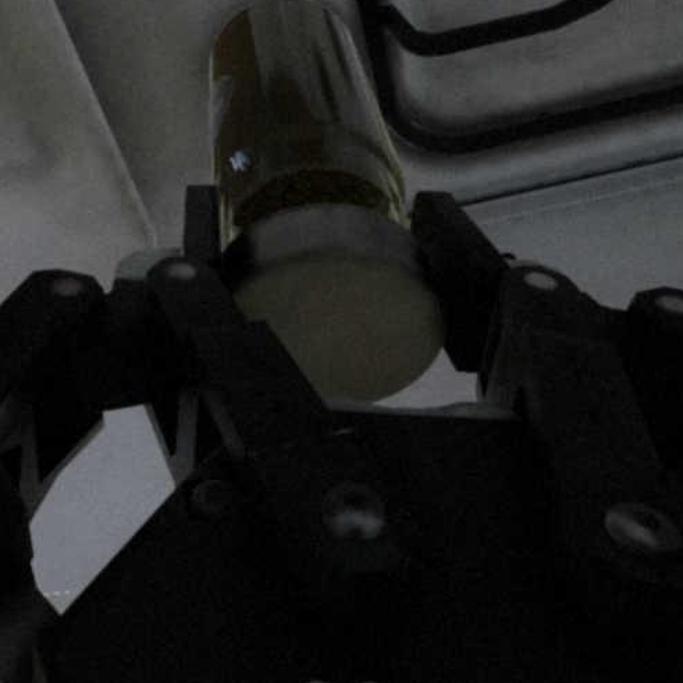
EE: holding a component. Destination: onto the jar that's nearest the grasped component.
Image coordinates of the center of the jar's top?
(313, 238)
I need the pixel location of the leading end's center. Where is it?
(320, 289)
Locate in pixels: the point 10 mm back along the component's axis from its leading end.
(325, 324)
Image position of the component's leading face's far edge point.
(332, 363)
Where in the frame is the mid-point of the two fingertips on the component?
(309, 223)
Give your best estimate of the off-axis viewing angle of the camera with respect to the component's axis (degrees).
43 degrees
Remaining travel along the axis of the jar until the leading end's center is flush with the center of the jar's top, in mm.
11.1 mm
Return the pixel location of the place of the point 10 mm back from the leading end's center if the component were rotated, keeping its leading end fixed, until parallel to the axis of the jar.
(326, 324)
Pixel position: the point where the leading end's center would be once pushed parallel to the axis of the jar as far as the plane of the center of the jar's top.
(314, 254)
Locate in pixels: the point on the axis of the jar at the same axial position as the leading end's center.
(319, 273)
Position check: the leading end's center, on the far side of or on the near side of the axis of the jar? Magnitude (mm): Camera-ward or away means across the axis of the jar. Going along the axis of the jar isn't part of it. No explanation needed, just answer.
Far side, 4.6 mm
